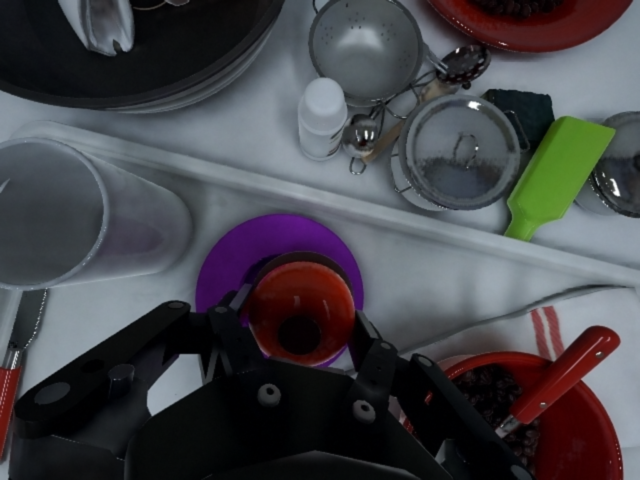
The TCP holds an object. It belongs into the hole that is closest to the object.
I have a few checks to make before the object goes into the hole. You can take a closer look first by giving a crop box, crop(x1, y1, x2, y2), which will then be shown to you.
crop(210, 150, 450, 390)
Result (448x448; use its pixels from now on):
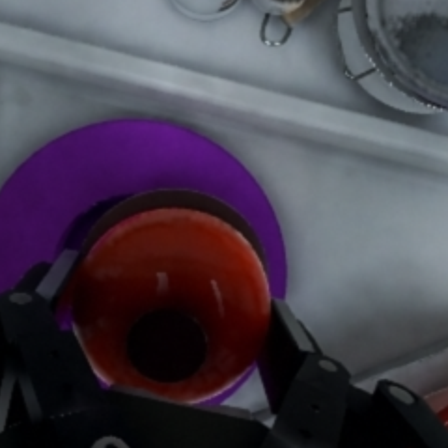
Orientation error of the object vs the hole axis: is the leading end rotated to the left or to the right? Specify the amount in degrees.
Right, 0.9 degrees
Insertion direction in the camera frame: [-0.05, 0.05, 1.00]
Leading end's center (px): (173, 279)
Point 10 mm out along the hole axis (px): (129, 278)
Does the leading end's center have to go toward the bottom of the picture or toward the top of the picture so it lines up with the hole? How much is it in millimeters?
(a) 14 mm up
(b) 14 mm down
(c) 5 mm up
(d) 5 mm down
d
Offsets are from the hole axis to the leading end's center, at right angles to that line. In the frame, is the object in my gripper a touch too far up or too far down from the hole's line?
up
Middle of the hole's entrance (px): (132, 274)
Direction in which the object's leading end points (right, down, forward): [-0.03, -0.23, 0.97]
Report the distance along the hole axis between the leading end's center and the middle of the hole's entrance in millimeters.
Can't tell exactly when looking along the axis: about 27 to 49 mm. A side view would help.
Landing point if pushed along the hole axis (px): (175, 263)
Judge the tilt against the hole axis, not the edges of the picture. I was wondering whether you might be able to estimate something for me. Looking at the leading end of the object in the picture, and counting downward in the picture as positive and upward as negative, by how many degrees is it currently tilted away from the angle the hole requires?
-15.9°
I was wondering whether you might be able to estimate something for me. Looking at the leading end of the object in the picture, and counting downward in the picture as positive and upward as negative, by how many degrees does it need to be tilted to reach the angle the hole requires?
+15.9°
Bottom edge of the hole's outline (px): (131, 356)
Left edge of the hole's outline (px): (50, 274)
